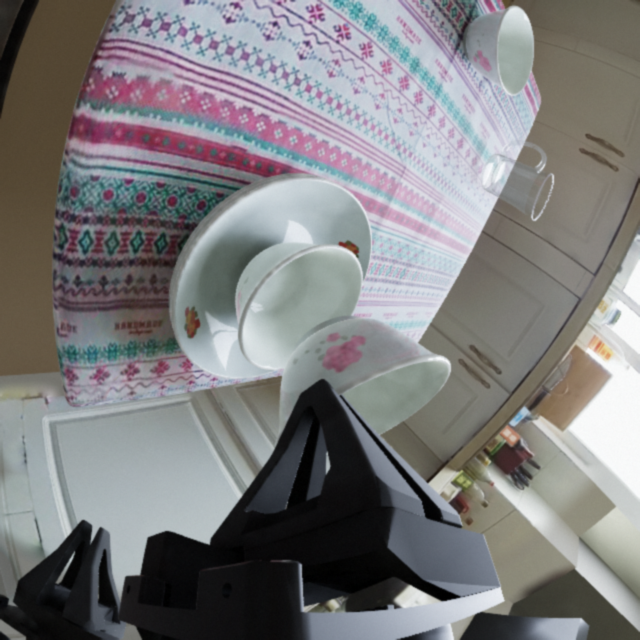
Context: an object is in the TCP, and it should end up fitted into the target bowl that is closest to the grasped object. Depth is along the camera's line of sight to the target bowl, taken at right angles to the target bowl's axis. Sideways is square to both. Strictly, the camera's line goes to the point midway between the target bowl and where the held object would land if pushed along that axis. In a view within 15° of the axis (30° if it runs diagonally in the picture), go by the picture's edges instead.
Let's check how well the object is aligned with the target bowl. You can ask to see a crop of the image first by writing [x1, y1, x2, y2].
[180, 170, 520, 510]
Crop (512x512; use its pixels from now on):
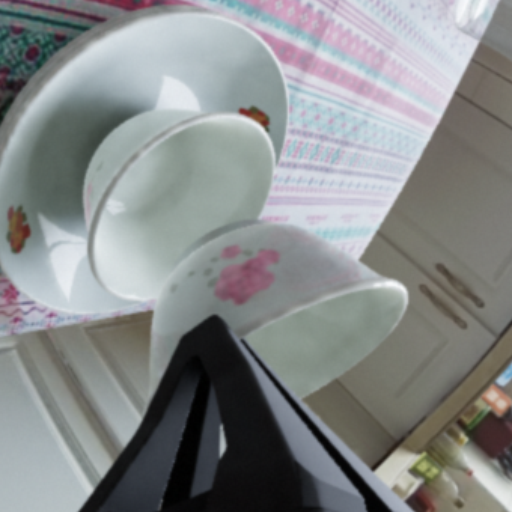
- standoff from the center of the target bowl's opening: 35.7 mm
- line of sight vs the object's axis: 59°
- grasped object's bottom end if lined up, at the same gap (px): (238, 262)
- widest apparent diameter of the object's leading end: 127 px
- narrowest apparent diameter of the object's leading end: 65 px
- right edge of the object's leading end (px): (282, 229)
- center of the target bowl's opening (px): (191, 216)
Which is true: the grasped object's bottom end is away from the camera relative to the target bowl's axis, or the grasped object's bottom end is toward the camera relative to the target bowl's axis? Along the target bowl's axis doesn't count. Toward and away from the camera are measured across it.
toward
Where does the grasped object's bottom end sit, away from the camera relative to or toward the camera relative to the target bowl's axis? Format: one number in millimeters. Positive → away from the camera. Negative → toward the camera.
-6.4
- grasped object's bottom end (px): (228, 263)
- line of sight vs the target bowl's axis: 54°
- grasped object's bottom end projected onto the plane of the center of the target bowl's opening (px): (181, 215)
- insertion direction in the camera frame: [-0.59, -0.58, 0.56]
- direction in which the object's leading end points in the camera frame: [-0.37, -0.72, 0.58]
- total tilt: 15°
